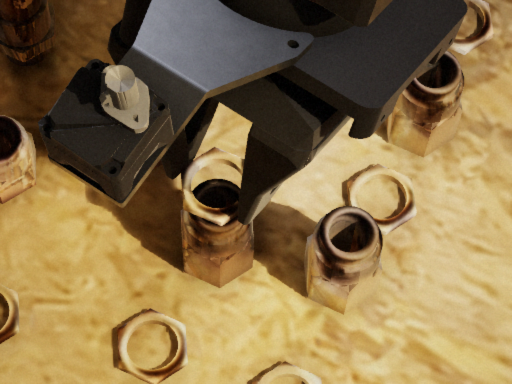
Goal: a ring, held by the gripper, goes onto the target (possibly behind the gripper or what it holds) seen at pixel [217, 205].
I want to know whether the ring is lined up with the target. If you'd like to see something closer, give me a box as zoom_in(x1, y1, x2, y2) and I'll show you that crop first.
zoom_in(140, 130, 280, 270)
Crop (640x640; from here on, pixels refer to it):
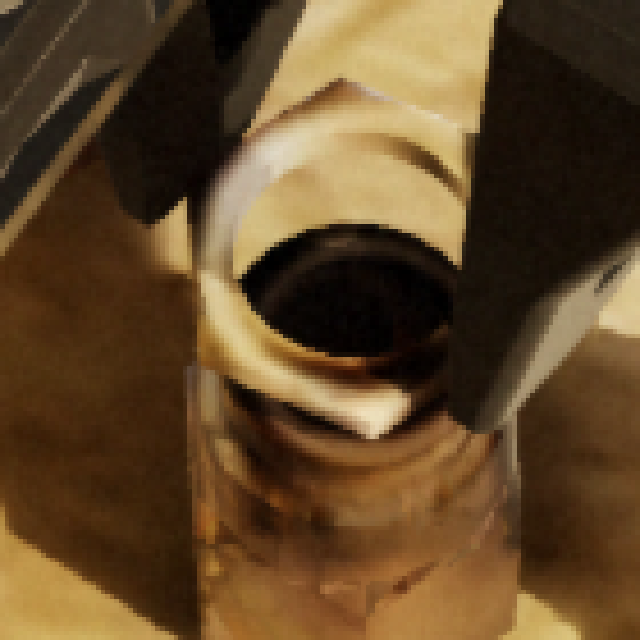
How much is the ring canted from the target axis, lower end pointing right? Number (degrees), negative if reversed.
0.7
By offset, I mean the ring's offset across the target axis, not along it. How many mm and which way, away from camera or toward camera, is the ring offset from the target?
3.8 mm away from the camera.
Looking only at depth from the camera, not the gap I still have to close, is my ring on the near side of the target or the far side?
It's on the far side.
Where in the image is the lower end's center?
(356, 264)
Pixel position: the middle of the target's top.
(353, 345)
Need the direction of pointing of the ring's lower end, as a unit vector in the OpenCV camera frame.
[-0.01, 0.41, 0.91]
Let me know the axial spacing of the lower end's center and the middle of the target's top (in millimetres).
6.6
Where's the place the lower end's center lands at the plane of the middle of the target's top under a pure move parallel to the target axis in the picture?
(356, 300)
